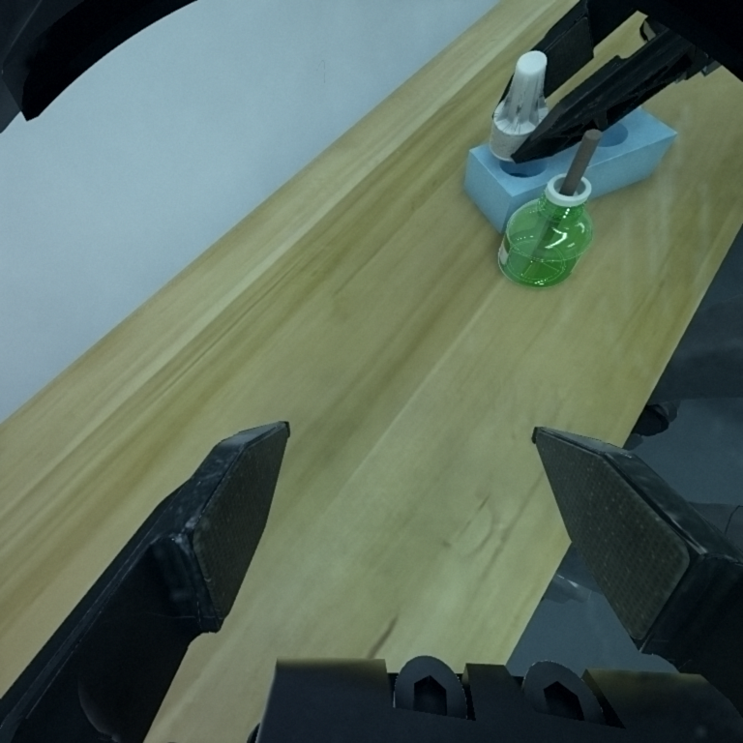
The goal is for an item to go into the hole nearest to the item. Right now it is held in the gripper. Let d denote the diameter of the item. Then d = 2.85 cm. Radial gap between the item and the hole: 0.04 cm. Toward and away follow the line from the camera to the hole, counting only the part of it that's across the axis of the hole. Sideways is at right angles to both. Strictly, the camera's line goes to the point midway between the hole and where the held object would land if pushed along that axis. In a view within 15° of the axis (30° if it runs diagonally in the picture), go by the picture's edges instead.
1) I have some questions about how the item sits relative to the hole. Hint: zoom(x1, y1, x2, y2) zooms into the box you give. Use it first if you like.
zoom(410, 40, 610, 240)
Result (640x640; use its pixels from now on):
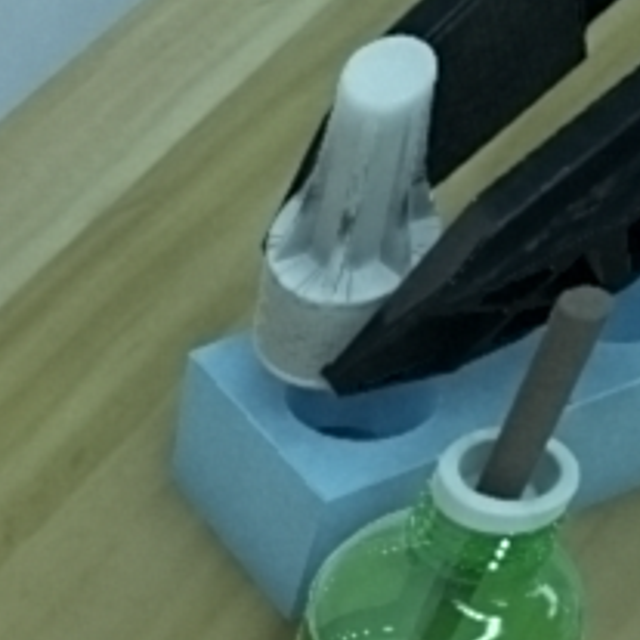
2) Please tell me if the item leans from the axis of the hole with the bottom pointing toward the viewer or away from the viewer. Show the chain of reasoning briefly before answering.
If it were straight, the item would be seen about 60° from end-on
It's seen about 46° from end-on
Its upper end leans 60 - 46 = 14° toward the viewer, so its bottom points away from the viewer
Answer: Away
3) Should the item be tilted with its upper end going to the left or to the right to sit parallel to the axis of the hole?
Right
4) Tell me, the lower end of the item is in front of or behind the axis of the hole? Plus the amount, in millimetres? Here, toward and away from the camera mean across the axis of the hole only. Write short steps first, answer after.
Bottom at (333, 324), hole at (361, 392)
Gap along the axis ≈ 13.8 mm
Pushed straight in, it lands at (313, 397)
Its miss has a component of 10.9 px toward the viewer
Scale that way ≈ 3.35 px/mm
Offset = 10.9 / 3.35 = 3.3 mm
Answer: In front, 3.3 mm
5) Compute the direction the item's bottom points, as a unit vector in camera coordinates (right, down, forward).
[0.23, 0.21, 0.95]
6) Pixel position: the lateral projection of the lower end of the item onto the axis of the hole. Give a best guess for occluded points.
(384, 317)
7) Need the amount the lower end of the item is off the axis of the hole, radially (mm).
9.2 mm
